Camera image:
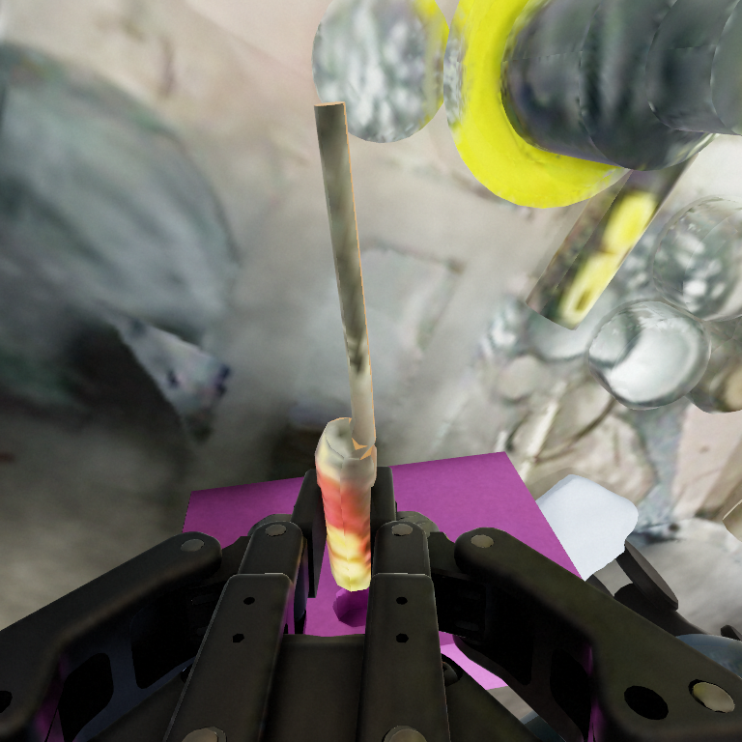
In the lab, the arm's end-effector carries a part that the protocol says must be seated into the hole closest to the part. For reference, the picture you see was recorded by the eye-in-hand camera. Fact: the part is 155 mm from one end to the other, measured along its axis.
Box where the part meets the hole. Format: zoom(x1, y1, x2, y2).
zoom(240, 390, 550, 700)
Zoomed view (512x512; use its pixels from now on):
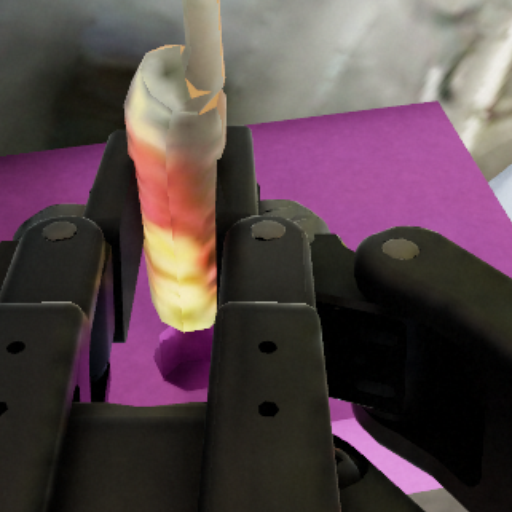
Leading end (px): [191, 294]
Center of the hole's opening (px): [194, 352]
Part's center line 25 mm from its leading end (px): [184, 230]
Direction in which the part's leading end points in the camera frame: [0.04, 0.78, 0.62]
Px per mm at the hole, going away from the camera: 3.7
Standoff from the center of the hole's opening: 23.8 mm
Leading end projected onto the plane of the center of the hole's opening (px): [195, 359]
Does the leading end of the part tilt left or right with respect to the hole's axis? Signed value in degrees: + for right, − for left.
1.0
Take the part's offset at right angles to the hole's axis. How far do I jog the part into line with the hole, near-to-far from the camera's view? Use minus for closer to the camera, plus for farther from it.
+2.1 mm
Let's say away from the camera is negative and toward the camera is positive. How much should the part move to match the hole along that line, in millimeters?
-2.1 mm
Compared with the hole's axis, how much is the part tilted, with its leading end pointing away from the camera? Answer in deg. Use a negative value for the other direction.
8.4
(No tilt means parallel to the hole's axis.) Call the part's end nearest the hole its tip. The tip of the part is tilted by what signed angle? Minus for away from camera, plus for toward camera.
-8.4°
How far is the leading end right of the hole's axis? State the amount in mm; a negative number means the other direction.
0.3
